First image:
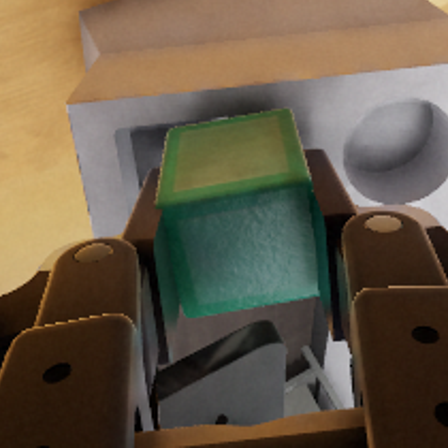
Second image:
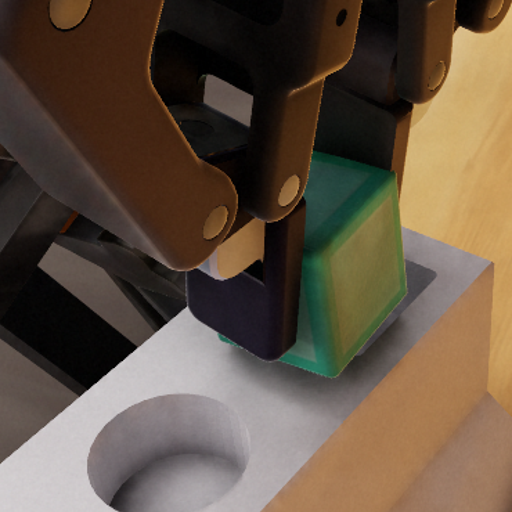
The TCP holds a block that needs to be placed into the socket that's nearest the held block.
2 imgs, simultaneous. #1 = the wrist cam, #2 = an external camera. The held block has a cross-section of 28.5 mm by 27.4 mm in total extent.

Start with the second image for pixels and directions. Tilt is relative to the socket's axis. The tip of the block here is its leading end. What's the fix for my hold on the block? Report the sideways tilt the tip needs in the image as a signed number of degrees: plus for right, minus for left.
-3.5°
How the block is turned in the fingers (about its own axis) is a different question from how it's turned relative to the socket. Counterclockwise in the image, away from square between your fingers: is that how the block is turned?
Yes
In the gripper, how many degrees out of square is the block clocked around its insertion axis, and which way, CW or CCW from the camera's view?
5.0° CCW
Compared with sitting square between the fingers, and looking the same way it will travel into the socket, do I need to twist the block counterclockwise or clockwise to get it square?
clockwise
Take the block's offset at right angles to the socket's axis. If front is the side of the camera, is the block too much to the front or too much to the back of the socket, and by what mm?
Too much to the front, 11.8 mm.
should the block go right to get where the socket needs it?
yes
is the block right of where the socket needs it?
no
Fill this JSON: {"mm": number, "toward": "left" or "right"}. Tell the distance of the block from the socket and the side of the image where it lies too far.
{"mm": 6.0, "toward": "left"}
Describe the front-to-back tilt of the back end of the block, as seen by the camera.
Leaning away from the camera
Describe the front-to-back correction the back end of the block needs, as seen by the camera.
Leaning toward the camera
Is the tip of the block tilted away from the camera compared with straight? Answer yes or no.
no
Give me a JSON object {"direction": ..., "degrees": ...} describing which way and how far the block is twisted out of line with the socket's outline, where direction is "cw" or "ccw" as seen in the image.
{"direction": "ccw", "degrees": 4.4}
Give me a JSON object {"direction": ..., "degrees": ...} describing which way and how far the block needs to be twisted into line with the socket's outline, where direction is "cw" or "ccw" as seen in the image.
{"direction": "cw", "degrees": 4.4}
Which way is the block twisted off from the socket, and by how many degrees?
Counterclockwise, 4.4°
